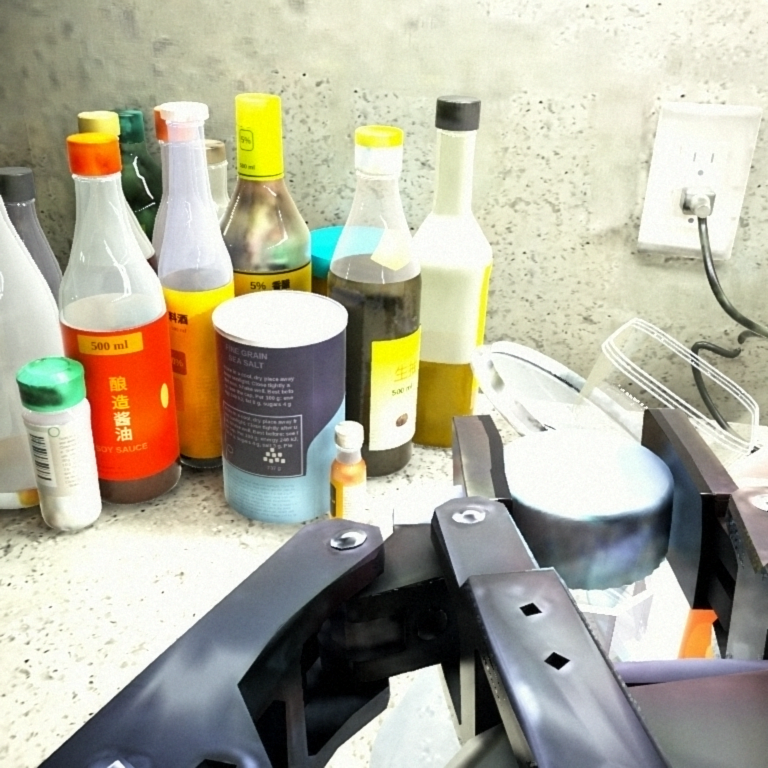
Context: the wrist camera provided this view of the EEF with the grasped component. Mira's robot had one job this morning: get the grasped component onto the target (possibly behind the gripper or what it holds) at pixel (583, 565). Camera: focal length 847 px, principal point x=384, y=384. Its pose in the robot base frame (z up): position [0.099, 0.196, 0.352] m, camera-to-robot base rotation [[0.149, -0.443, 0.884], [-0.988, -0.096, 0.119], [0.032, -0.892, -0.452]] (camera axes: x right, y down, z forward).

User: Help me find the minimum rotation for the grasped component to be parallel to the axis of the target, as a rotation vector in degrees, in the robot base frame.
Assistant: [4, -2, 0]
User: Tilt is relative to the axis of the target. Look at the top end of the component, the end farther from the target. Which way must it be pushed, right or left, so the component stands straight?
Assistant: Right
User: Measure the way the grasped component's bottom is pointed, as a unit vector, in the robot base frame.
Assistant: [-0.03, -0.07, -1.00]
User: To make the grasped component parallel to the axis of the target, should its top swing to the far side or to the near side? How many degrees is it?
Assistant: 1° to the near side
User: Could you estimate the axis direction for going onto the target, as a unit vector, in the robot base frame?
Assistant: [0.00, 0.00, -1.00]
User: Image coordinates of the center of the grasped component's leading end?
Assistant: x=575, y=536
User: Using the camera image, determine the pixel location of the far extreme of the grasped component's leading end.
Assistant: x=584, y=490
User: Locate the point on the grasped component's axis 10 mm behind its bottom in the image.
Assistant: x=579, y=489
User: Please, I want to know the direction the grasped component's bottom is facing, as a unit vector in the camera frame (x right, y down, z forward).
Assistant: [0.04, 0.91, 0.42]
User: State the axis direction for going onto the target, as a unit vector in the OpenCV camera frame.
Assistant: [-0.03, 0.89, 0.45]
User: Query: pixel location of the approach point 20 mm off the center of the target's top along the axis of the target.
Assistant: x=598, y=476
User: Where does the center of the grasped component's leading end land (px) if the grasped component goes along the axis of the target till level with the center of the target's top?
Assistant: x=571, y=564
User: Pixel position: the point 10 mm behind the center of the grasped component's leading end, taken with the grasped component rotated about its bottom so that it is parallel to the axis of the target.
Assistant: x=583, y=490
